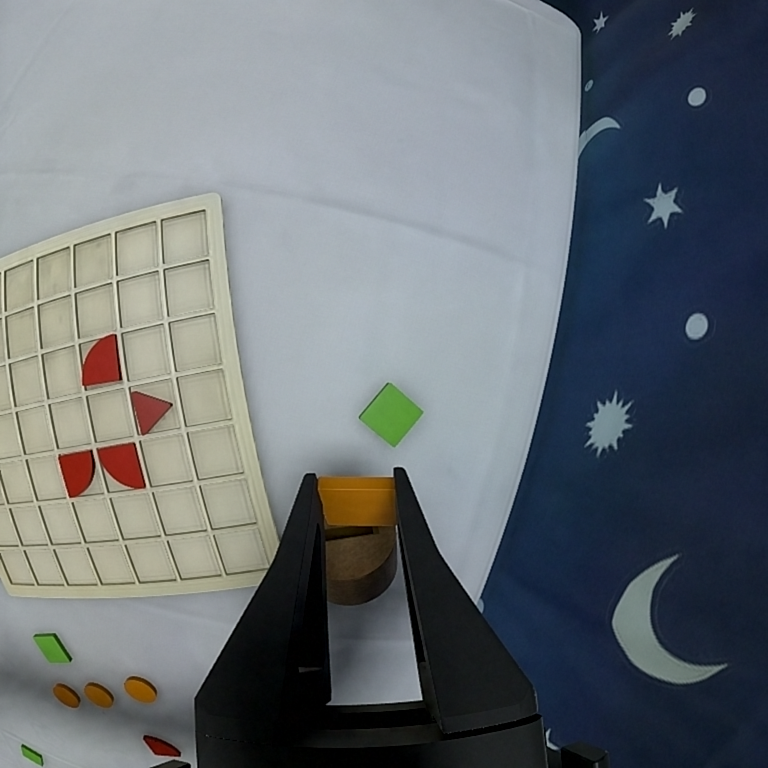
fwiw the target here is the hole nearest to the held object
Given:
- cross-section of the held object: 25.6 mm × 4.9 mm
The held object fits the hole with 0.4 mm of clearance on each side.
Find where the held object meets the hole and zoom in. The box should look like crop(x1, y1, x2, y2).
crop(260, 410, 470, 620)
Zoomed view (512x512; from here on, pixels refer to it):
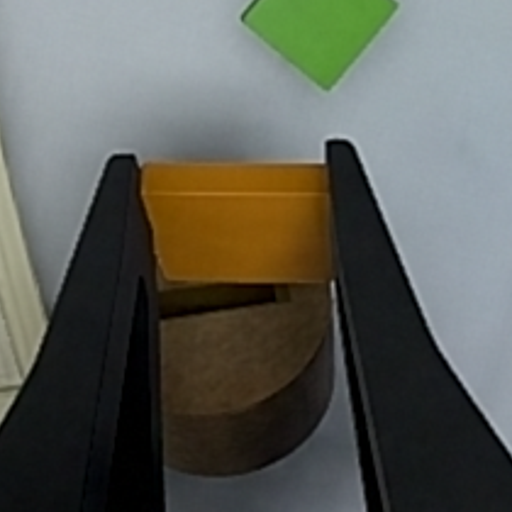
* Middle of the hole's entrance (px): [201, 299]
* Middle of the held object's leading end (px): [250, 268]
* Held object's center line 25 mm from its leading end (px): [235, 180]
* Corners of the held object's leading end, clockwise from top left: [168, 252], [336, 254], [336, 282], [165, 280]
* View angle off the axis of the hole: 32°
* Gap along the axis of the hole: 26.8 mm
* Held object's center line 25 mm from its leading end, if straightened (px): [235, 165]
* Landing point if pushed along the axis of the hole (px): [263, 350]
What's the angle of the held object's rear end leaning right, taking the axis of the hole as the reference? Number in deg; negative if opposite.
-1
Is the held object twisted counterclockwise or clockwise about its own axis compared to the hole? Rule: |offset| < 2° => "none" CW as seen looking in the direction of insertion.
Clockwise
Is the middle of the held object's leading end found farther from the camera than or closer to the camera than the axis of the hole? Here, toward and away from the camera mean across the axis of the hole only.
Closer
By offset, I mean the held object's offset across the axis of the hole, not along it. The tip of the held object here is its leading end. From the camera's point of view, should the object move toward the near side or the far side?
Toward the far side.
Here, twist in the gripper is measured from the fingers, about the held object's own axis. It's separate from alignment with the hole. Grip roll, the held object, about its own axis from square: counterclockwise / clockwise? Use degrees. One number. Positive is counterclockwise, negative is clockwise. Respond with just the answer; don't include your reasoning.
-5
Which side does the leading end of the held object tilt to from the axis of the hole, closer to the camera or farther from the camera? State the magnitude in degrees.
Farther, 6°
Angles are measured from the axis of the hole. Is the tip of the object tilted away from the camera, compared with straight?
Yes
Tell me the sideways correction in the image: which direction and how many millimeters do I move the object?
Left, 8.9 mm
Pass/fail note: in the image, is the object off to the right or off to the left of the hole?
Off to the right
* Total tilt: 6°
